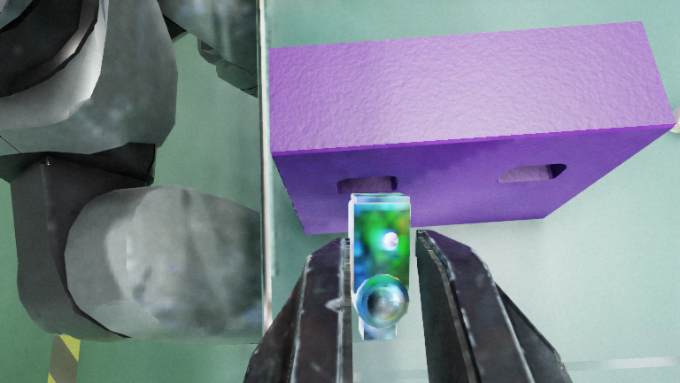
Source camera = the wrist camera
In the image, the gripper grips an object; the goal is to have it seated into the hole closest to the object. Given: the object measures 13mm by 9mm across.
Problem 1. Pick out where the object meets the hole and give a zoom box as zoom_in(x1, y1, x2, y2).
zoom_in(160, 63, 480, 383)
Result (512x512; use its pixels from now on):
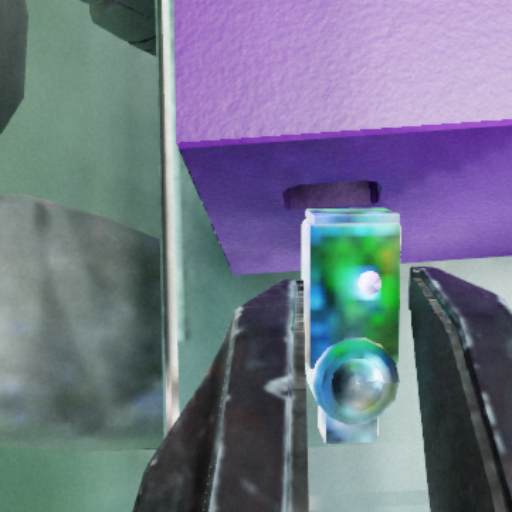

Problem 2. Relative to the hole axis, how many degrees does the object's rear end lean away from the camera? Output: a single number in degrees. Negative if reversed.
24

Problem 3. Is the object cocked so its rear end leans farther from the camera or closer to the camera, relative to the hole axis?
farther

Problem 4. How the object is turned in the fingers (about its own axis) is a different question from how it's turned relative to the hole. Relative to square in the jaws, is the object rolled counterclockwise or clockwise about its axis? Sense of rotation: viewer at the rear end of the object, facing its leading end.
clockwise

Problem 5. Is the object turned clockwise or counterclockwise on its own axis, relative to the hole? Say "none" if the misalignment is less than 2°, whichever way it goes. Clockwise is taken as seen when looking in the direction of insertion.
clockwise

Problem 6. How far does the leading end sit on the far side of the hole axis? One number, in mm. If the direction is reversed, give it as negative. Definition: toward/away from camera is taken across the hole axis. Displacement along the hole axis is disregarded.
-4.1

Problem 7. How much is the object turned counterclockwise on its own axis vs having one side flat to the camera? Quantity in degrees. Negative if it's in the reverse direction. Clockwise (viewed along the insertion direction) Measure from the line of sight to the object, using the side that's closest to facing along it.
-12

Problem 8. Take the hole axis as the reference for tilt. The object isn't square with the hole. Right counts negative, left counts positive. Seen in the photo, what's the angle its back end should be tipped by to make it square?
-5°

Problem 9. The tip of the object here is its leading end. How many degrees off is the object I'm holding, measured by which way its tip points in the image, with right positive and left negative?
5°

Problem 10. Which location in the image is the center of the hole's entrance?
x=331, y=195

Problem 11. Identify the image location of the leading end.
x=351, y=211

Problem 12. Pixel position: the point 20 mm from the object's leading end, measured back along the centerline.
x=350, y=352

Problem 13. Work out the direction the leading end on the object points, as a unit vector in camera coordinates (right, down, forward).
[0.00, -1.00, -0.10]

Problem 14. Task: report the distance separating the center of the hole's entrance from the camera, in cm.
10.8 cm

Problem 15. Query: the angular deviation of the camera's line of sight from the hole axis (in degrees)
70

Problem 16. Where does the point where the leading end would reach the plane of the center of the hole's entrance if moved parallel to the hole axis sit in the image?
x=348, y=183

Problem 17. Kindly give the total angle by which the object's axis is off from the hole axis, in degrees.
25
